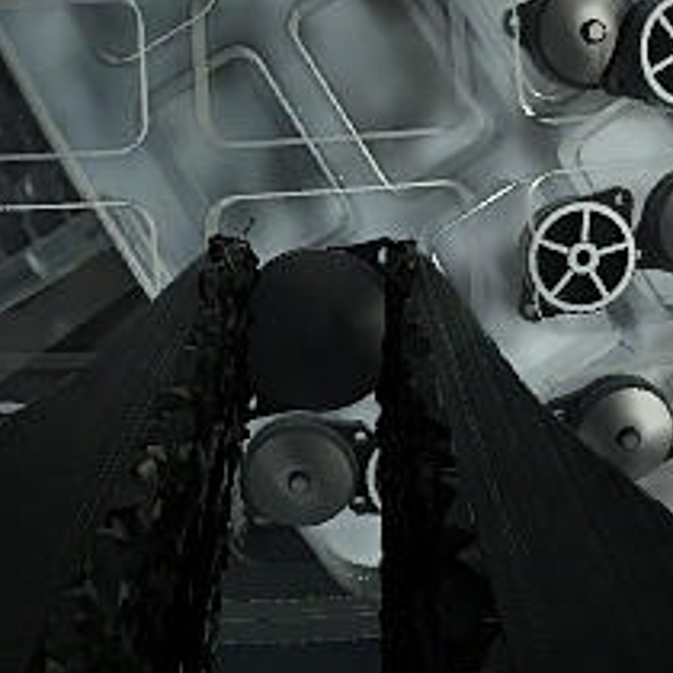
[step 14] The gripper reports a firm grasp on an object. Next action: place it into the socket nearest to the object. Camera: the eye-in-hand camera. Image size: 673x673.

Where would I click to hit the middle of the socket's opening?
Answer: (346, 275)
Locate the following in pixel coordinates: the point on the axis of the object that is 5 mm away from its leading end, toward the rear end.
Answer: (317, 330)
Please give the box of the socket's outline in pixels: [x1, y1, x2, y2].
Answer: [199, 176, 490, 369]
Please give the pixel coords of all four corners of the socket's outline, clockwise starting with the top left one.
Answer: (199, 196), (479, 176), (490, 348), (213, 369)
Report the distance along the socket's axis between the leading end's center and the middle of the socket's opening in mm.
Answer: Unclear when looking along the axis: probably 20 to 35 mm. A side view would help.
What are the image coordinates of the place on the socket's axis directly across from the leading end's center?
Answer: (352, 314)
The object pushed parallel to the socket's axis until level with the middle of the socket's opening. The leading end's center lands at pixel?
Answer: (319, 286)
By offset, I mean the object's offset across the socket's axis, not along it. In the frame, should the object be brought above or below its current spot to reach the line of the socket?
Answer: Above
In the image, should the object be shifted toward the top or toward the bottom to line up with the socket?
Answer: Toward the top
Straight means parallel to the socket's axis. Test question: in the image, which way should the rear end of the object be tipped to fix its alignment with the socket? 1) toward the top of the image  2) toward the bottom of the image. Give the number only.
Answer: 2
